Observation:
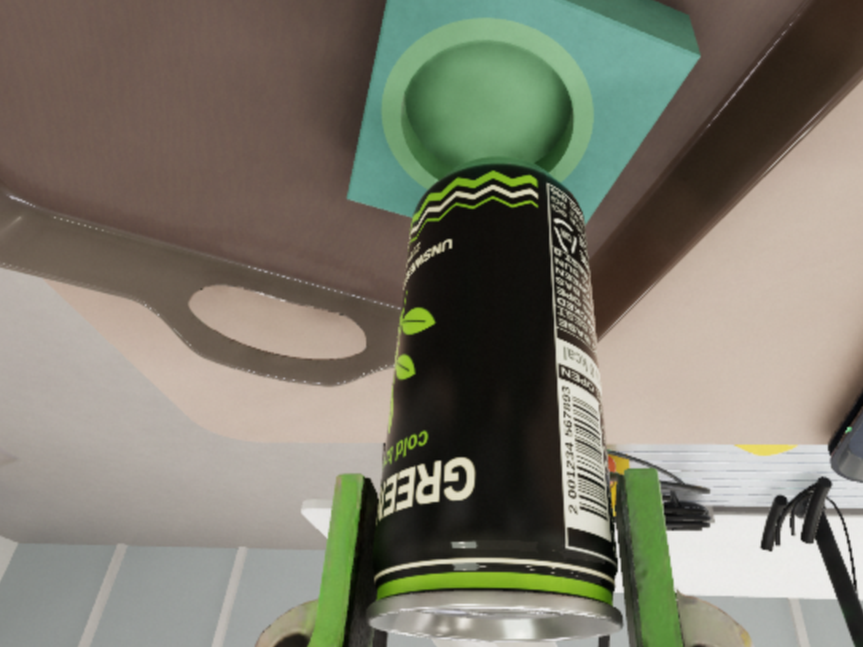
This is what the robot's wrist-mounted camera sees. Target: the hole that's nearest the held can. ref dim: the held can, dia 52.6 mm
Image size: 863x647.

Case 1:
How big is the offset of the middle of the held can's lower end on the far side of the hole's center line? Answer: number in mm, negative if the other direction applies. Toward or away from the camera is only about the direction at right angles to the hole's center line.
+12.9
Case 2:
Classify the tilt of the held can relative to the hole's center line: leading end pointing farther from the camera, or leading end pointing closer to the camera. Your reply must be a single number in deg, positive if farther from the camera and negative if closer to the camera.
-1.9
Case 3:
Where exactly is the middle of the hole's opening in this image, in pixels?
(486, 126)
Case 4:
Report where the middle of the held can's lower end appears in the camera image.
(497, 211)
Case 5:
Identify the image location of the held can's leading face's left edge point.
(428, 208)
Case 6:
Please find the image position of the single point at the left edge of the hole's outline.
(400, 122)
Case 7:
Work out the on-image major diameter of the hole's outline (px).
173
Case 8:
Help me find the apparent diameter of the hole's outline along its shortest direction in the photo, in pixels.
153
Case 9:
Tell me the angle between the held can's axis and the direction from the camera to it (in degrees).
44.3
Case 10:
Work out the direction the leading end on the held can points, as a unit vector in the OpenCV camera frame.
[0.02, -0.85, 0.52]
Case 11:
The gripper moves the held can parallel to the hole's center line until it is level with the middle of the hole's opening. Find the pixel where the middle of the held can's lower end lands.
(500, 161)
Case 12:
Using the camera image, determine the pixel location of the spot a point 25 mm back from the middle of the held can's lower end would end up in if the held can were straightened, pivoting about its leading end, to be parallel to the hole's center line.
(495, 271)
